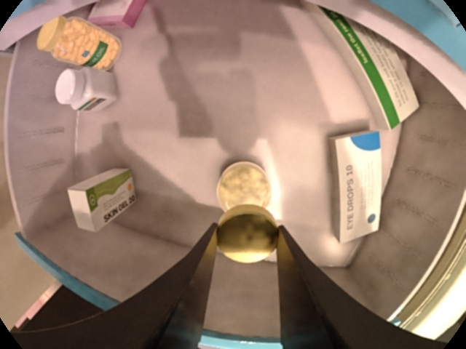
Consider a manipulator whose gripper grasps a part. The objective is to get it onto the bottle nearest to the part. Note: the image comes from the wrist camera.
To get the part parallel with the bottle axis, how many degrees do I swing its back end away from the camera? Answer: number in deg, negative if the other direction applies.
-1
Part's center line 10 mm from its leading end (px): (247, 240)
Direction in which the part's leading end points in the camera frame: [0.07, -0.28, 0.96]
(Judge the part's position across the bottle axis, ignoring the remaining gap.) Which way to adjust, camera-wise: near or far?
Near.
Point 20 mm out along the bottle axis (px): (244, 217)
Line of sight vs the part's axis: 33 degrees
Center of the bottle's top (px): (244, 205)
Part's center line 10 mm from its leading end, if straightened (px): (247, 239)
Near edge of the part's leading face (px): (247, 203)
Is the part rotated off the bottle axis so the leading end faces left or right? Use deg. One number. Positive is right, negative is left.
0
